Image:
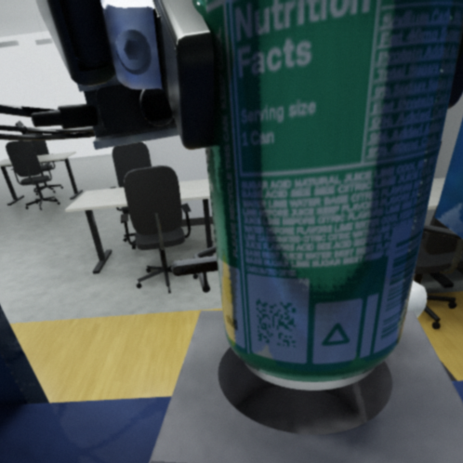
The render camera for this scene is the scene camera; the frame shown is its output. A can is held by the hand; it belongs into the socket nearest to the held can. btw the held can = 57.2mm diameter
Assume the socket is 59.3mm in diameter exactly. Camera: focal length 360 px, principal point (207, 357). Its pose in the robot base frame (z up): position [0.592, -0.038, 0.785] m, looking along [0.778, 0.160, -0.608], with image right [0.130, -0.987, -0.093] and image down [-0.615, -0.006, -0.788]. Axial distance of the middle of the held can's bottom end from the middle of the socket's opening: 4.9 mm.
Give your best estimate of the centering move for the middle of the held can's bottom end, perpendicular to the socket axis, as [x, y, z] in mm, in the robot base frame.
[-5.0, 2.3, 0.0]

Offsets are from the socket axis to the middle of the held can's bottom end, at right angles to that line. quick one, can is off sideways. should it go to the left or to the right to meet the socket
to the left

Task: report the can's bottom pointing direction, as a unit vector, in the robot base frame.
[-0.07, -0.04, -1.00]

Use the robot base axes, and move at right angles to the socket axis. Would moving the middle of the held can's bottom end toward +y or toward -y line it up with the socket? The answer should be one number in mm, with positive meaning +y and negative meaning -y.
2.3

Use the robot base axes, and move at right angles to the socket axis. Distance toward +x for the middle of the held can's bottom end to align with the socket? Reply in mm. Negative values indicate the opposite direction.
-5.0

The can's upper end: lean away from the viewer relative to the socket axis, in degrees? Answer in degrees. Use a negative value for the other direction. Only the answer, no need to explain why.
4

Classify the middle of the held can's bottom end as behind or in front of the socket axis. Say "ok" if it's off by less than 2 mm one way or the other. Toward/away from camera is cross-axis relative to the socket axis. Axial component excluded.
Behind

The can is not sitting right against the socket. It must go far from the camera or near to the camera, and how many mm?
Near to the camera, by 5.3 mm.

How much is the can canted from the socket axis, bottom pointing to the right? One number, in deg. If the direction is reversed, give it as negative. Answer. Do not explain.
3

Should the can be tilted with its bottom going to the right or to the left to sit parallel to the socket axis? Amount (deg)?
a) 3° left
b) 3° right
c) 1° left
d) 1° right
a

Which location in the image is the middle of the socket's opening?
(300, 369)

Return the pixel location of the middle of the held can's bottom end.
(307, 349)

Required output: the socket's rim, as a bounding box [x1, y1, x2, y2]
[218, 324, 392, 434]

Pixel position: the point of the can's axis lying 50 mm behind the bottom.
(312, 201)

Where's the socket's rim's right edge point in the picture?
(391, 377)

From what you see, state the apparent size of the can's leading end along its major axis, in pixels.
139 px

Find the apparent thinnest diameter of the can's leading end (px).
73 px

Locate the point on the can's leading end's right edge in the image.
(379, 352)

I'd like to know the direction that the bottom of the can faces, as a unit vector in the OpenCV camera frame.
[0.12, 0.83, 0.54]

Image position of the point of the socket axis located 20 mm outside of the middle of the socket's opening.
(304, 321)

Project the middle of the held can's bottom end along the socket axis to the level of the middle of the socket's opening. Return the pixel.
(306, 360)

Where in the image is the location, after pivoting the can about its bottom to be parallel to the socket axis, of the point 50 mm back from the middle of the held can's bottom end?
(321, 203)

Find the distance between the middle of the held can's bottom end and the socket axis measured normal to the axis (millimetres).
5.5 mm
